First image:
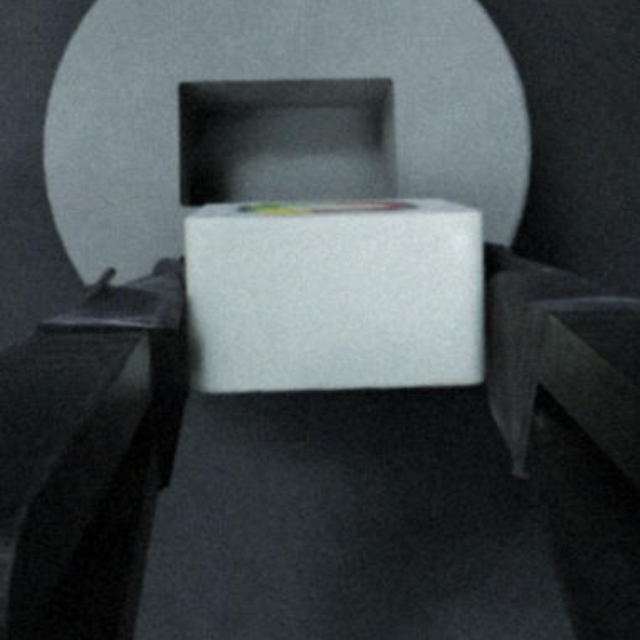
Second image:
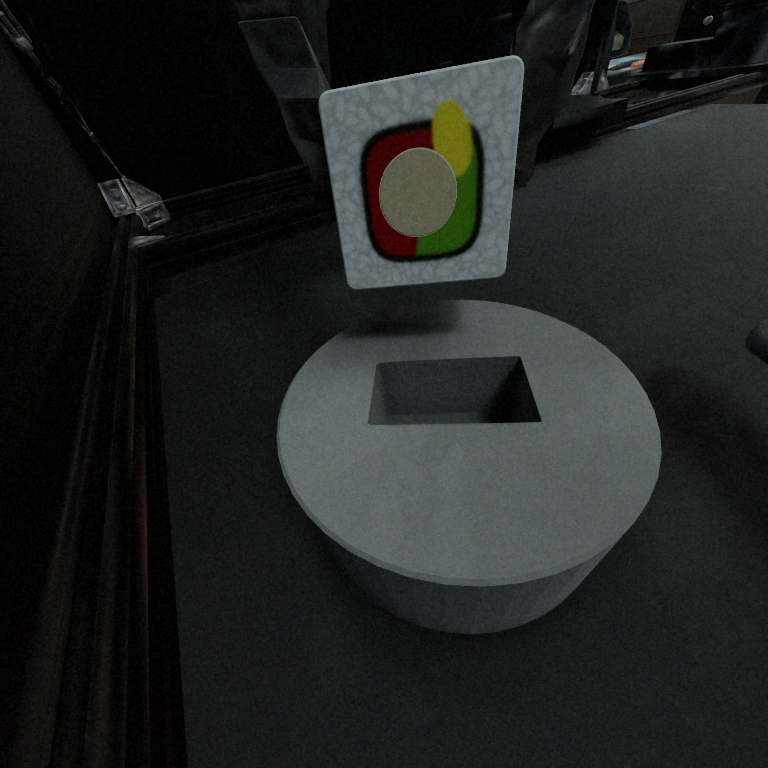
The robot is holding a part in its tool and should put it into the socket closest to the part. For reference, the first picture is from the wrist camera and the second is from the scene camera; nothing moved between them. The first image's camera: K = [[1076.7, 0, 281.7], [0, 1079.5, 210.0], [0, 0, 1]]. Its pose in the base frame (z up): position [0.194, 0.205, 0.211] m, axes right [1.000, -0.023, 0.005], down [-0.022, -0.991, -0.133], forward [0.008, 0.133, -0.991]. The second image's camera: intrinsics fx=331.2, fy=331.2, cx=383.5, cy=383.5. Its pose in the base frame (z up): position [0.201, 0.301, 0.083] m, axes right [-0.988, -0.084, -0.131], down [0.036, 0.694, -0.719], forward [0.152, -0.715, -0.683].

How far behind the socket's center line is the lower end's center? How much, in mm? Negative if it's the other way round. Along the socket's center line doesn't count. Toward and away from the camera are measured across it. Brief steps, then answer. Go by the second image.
Lower end at (424, 273), socket at (448, 388)
Gap along the axis ≈ 18.9 mm
Pushed straight in, it lands at (427, 333)
Its miss has a component of 55.2 px away from the viewer
Scale that way ≈ 2.33 px/mm
Offset = 55.2 / 2.33 = 23.7 mm
=> 23.7
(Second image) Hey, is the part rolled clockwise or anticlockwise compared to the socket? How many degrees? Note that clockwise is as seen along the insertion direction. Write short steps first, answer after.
Across its lower end, its midline runs from (355, 279) to (496, 267)
Matched to the socket, that would run from (356, 279) to (496, 267)
So it's rolled about 0°
=> 0°
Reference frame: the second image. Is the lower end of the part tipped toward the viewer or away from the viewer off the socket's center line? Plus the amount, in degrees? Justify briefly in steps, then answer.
If it were straight, the part would be seen about 64° from end-on
It's seen about 76° from end-on
Its top leans 76 - 64 = 12° away from the viewer, so its lower end points toward the viewer
=> Toward, 12°
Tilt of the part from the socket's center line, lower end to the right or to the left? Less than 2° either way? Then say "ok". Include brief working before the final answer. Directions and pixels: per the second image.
Lower end at (424, 273)
30 mm back along its center line: (417, 131)
If it were straight, that would be at (416, 131)
The difference has a component of 0.6 px to the left
At about 4.9 px/mm, that's 0.6 / 4.9 = 0.1 mm
Its top leans asin(0.1 / 30) = 0° that way
=> ok
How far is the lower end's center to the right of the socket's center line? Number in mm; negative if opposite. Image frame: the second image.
-5.3
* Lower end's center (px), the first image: (324, 267)
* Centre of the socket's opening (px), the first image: (287, 142)
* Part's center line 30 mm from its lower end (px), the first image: (336, 294)
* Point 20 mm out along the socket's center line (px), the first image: (288, 117)
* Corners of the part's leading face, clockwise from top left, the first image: (205, 203), (440, 197), (442, 330), (209, 336)
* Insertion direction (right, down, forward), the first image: [-0.01, 0.13, 0.99]
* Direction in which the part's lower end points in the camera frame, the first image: [-0.01, -0.06, 1.00]
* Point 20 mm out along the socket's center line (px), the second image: (448, 319)
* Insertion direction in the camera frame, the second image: [0.13, 0.72, 0.68]
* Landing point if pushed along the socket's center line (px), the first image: (319, 276)
